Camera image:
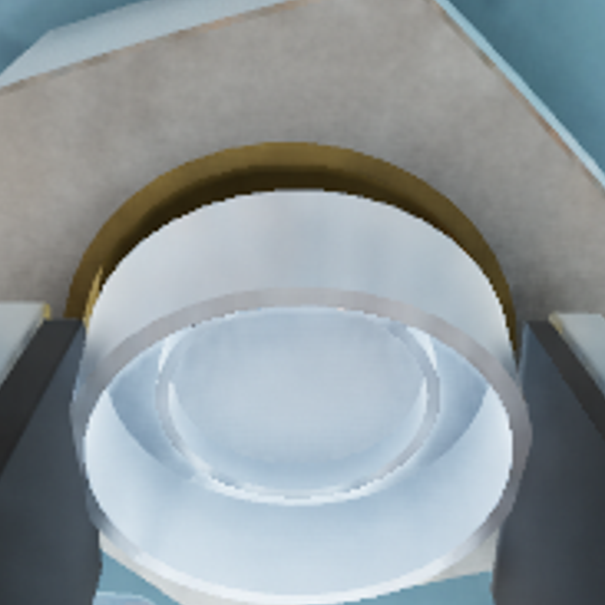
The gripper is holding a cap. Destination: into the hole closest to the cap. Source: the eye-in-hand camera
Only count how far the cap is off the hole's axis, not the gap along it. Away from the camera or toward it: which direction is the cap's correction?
Away from the camera.

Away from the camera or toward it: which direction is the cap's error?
Toward the camera.

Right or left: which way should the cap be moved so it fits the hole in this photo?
left

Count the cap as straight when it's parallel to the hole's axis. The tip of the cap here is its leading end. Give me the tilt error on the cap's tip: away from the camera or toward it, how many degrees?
Toward the camera, 10°
